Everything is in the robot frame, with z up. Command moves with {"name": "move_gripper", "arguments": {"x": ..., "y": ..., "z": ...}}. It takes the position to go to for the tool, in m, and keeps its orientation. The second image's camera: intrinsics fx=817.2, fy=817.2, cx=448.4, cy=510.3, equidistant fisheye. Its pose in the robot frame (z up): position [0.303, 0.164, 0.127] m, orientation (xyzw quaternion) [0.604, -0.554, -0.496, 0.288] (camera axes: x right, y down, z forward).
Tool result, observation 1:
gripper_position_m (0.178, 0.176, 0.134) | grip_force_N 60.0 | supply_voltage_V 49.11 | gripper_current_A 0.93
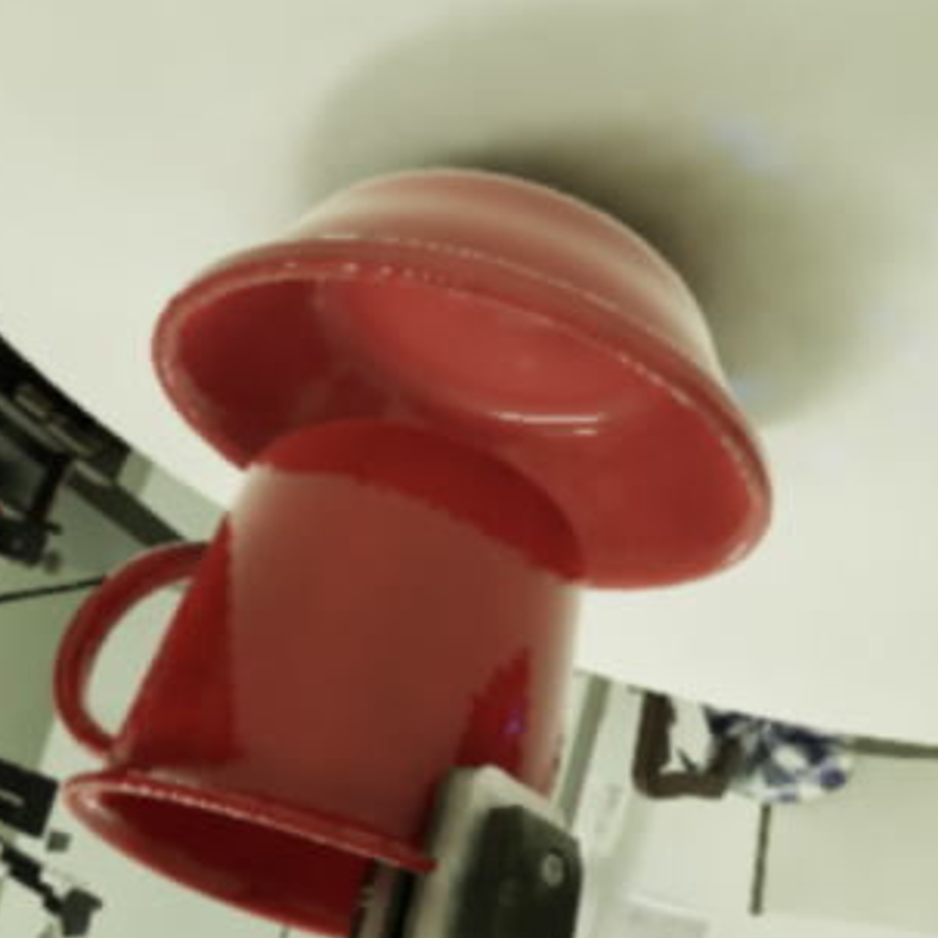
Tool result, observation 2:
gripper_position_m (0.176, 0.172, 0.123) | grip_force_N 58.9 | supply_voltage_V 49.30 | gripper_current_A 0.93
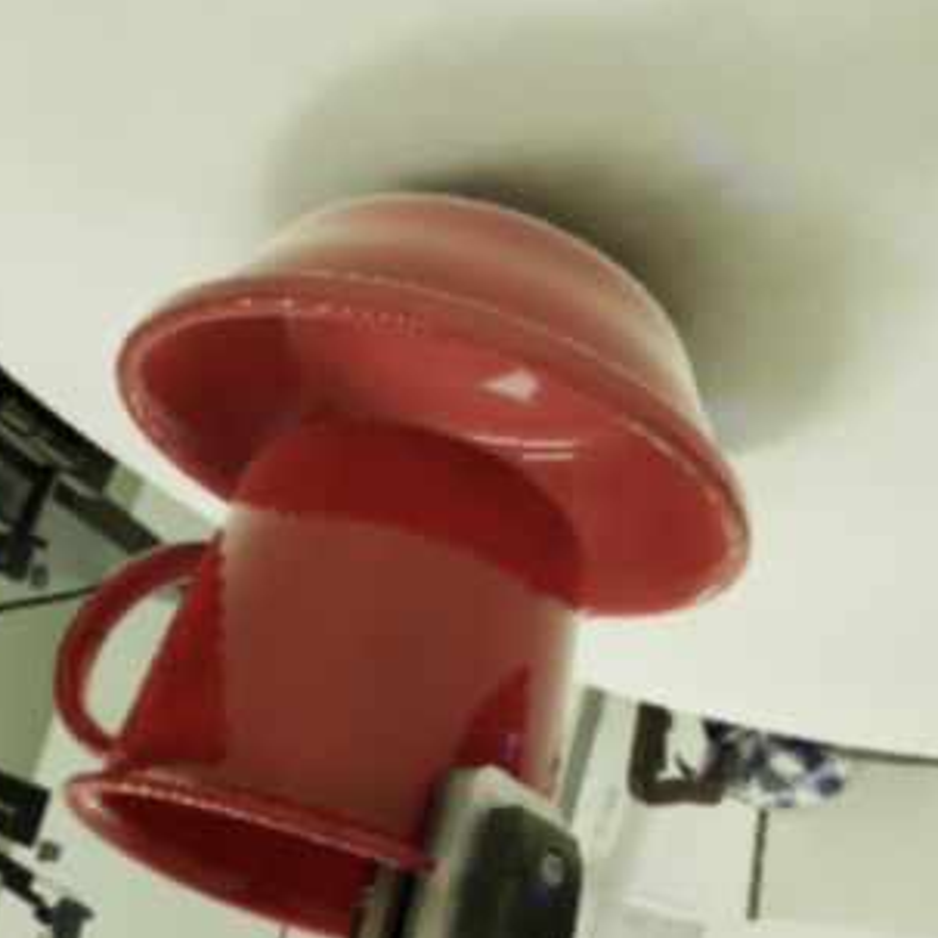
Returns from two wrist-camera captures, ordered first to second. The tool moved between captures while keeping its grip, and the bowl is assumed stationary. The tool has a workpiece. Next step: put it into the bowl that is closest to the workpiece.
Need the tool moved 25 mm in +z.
{"name": "move_gripper", "arguments": {"x": 0.176, "y": 0.172, "z": 0.148}}

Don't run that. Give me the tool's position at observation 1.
(0.178, 0.176, 0.134)
